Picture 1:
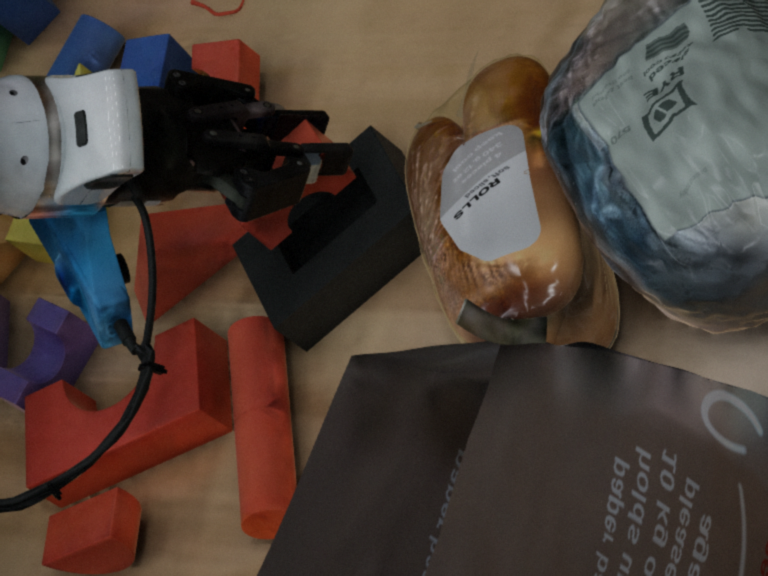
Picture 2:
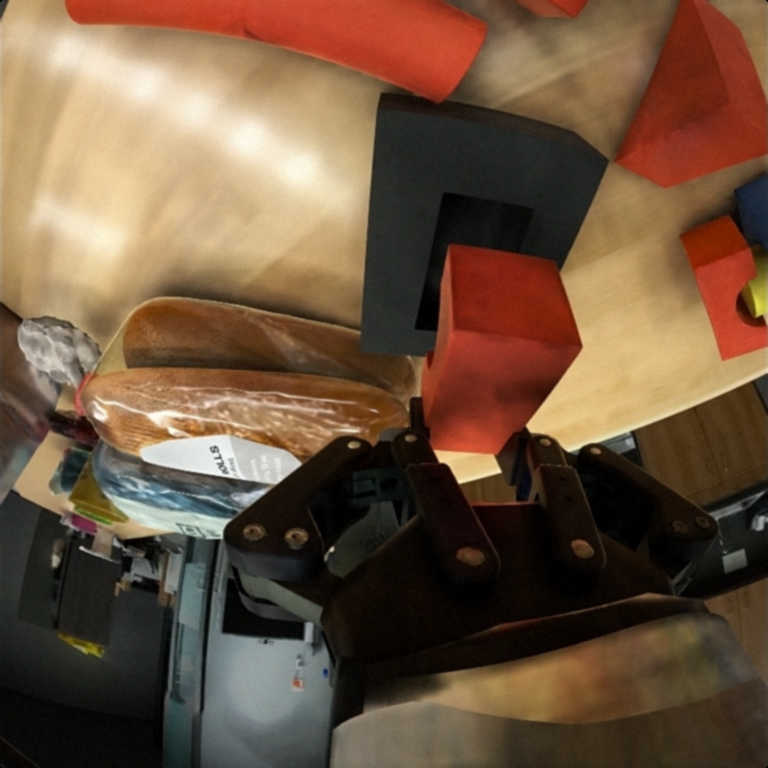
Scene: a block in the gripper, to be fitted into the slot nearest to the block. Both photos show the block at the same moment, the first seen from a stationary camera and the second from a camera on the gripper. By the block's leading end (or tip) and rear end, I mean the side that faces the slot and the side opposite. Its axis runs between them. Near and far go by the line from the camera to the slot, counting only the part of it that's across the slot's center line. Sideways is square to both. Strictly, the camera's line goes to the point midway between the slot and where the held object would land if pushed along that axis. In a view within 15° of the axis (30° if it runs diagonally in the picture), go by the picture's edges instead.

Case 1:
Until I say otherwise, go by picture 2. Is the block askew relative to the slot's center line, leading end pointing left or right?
Right

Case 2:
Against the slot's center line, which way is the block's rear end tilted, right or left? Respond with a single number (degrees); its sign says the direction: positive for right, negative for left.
-4

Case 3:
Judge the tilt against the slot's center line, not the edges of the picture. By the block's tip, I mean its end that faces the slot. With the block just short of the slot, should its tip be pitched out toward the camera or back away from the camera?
Back away from the camera

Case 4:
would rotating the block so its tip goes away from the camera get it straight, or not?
yes

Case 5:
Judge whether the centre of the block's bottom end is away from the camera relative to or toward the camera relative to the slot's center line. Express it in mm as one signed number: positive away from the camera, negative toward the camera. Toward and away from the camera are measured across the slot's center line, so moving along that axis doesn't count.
3.3

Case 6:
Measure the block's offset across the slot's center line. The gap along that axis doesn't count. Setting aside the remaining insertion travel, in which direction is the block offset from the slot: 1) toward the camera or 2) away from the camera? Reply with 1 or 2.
2

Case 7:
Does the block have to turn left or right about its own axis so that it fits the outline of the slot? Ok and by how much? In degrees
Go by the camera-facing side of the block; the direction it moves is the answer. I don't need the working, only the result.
Right, 3°

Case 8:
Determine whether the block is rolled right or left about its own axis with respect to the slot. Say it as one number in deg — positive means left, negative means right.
3
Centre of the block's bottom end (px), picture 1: (303, 197)
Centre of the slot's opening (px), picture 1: (325, 220)
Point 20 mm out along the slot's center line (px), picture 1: (307, 206)
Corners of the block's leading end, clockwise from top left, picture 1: (249, 216), (334, 143), (357, 177), (271, 251)
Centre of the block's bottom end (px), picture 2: (478, 325)
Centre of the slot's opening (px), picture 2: (468, 274)
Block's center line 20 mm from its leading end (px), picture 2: (482, 367)
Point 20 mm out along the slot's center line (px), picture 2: (475, 305)
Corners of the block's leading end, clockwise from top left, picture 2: (448, 242), (555, 259), (496, 382), (421, 374)
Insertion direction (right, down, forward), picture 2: [0.03, -0.81, 0.58]
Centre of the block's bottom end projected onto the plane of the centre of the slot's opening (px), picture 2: (469, 280)
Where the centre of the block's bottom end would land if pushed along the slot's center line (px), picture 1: (328, 216)

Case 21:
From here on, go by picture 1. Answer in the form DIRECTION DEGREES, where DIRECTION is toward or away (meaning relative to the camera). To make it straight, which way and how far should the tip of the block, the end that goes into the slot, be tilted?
toward 4

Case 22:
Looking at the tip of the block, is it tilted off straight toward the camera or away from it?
Away
